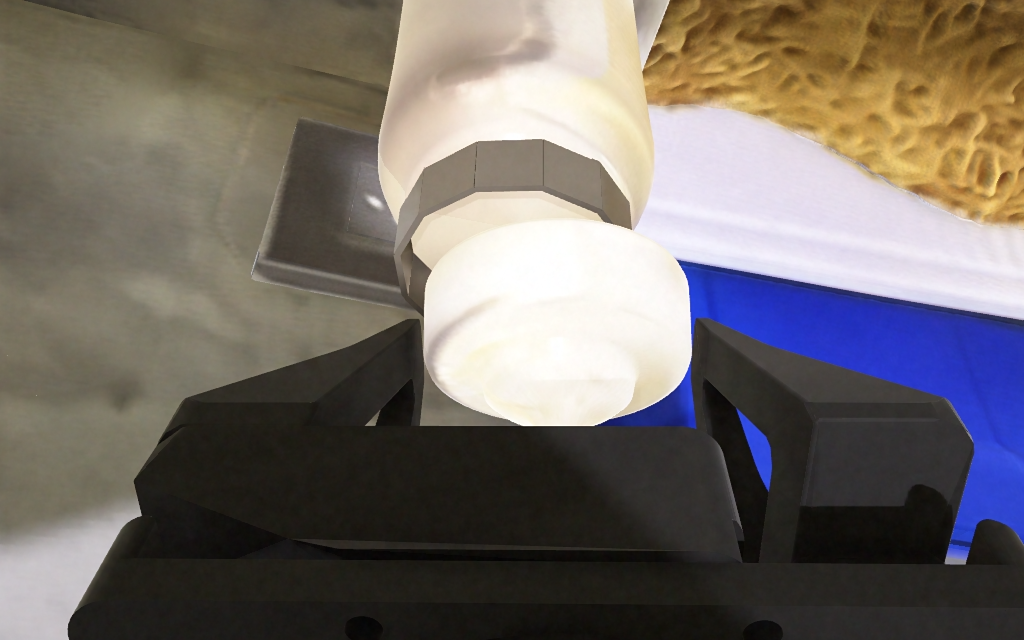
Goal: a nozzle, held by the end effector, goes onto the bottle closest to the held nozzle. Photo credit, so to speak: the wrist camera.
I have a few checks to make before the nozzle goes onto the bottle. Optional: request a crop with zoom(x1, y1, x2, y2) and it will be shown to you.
zoom(280, 0, 890, 610)
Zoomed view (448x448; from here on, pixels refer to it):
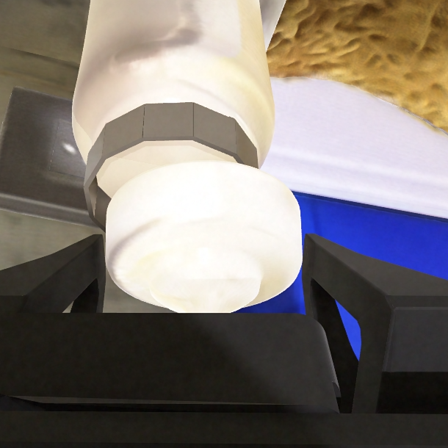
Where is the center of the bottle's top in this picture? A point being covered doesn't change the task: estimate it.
(172, 201)
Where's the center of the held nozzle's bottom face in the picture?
(203, 217)
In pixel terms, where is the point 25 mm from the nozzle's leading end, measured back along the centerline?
(204, 299)
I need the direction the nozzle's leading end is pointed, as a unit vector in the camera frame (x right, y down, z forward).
[0.01, -0.88, 0.48]
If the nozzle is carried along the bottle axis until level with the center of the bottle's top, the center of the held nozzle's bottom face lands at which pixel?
(203, 202)
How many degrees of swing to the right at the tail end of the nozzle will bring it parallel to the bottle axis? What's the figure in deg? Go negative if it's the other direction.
0
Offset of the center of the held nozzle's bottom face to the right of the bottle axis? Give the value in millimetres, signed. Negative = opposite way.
8.8
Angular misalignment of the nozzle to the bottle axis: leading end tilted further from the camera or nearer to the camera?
Nearer
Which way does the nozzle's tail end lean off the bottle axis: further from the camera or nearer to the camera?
Further
